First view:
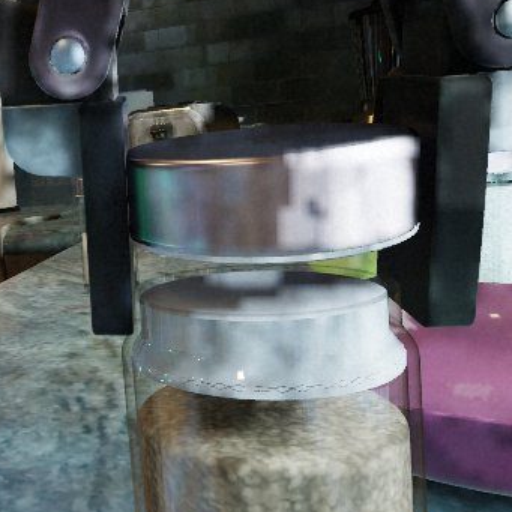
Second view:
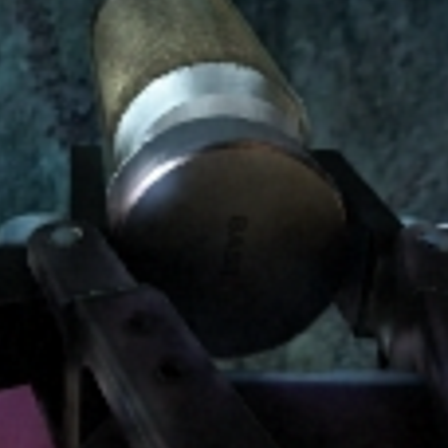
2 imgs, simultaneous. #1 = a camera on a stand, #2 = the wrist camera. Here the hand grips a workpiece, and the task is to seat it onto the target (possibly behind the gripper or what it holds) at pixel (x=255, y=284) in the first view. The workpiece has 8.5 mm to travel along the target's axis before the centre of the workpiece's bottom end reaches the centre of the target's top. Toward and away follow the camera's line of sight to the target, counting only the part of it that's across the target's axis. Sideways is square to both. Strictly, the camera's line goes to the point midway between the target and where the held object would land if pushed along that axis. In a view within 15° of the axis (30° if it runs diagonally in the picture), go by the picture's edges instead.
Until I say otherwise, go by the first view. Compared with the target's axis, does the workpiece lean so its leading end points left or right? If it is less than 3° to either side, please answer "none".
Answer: none
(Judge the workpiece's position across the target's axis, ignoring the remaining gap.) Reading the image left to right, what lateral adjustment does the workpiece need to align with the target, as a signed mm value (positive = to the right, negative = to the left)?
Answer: -1 mm
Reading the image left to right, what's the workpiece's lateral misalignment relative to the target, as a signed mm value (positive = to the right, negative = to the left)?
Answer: +1 mm
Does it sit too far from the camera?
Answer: Yes.
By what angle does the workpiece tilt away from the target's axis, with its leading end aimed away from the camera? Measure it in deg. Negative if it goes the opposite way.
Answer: +6.5
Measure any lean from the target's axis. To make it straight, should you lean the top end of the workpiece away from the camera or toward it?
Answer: away
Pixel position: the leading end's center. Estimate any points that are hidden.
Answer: (262, 227)
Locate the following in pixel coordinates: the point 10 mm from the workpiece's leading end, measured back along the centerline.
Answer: (259, 166)
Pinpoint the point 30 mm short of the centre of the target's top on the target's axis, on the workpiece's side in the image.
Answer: (245, 93)
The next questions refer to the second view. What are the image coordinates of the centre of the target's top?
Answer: (218, 176)
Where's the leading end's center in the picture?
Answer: (213, 221)
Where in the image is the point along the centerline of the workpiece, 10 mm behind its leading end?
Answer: (225, 248)
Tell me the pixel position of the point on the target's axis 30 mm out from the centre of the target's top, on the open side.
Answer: (255, 271)
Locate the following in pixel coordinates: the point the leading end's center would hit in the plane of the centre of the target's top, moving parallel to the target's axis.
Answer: (205, 197)
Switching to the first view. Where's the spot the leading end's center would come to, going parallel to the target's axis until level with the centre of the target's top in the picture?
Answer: (265, 278)
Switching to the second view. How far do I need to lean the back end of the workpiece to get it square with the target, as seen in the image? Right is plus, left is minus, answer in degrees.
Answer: -3.1°
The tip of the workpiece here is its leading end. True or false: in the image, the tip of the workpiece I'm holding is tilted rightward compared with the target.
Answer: False
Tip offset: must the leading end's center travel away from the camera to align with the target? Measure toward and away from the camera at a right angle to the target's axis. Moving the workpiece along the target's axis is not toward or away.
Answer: no
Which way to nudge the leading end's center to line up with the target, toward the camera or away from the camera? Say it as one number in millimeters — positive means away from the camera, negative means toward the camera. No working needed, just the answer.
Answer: -4
